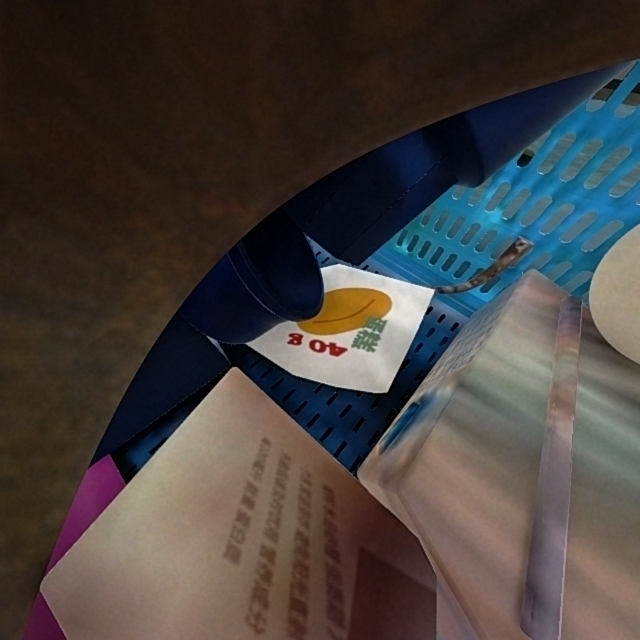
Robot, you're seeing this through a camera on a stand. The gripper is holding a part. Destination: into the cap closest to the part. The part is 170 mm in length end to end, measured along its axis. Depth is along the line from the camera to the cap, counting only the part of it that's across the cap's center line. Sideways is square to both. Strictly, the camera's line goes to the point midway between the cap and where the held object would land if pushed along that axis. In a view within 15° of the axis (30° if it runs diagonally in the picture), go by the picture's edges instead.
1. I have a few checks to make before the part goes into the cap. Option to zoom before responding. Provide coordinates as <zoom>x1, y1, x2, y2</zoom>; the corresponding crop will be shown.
<zoom>130, 80, 430, 380</zoom>
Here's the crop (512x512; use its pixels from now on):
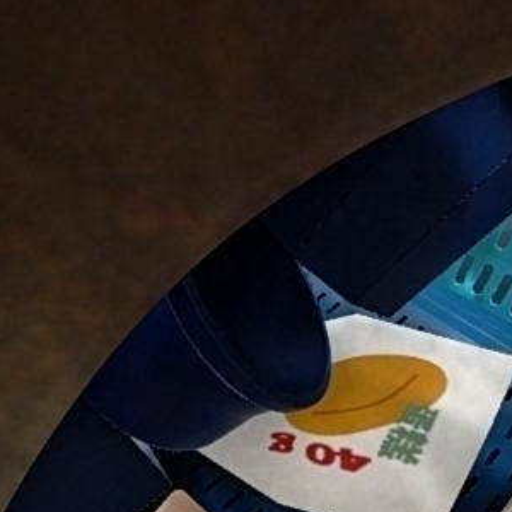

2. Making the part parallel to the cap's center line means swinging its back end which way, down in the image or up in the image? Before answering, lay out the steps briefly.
Leading end at (319, 222)
10 mm back along its center line: (360, 172)
If it were straight, that would be at (371, 189)
The difference has a component of 20.1 px up in the image
At about 6.92 px/mm, that's 20.1 / 6.92 = 2.9 mm
Its back end leans asin(2.9 / 10) = 17° that way, so its leading end points down in the image
=> down

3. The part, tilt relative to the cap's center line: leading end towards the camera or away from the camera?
away

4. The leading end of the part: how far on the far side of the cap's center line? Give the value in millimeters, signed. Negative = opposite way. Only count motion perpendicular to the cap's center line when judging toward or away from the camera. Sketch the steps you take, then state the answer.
Leading end at (319, 222), cap at (269, 293)
Gap along the axis ≈ 15.4 mm
Pushed straight in, it lands at (251, 264)
Its miss has a component of 0.9 px towards the camera
Scale that way ≈ 2.24 px/mm
Offset = 0.9 / 2.24 = 0.4 mm
=> -0.4

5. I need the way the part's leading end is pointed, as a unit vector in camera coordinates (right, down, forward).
[-0.66, 0.52, 0.54]
